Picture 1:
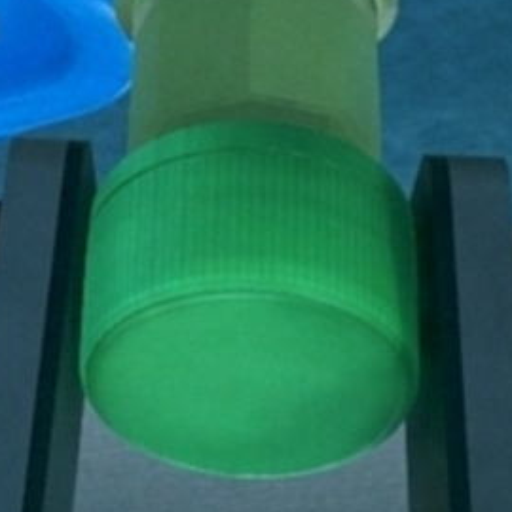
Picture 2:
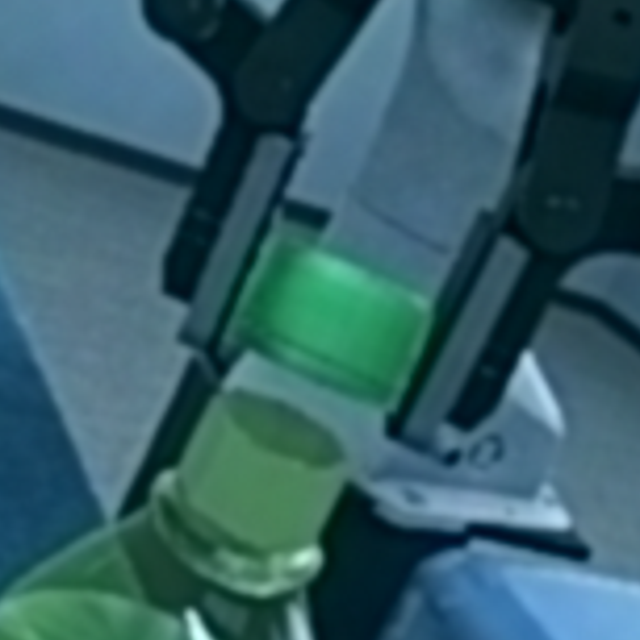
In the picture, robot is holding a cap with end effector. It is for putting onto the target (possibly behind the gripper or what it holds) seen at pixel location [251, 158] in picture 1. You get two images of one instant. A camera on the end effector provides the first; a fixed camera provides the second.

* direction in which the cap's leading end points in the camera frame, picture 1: [0.09, -0.70, 0.71]
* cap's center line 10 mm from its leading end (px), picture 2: (333, 316)
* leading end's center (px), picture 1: (249, 232)
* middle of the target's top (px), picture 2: (282, 429)
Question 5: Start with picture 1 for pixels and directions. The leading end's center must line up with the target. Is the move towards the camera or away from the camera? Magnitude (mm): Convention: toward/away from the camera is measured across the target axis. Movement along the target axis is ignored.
2.9 mm away
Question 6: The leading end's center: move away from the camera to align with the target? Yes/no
yes
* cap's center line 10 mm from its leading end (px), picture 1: (248, 316)
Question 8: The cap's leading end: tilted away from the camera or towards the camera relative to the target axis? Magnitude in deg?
15° away
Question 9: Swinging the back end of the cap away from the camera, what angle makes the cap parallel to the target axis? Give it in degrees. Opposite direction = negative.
+15
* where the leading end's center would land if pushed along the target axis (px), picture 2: (283, 423)
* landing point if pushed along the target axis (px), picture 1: (250, 144)
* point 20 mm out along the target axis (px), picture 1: (250, 347)
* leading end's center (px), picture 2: (308, 373)
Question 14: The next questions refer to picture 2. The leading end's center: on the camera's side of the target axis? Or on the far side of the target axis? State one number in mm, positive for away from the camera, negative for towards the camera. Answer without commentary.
+2.8
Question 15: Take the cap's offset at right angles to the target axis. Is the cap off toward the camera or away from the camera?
away from the camera
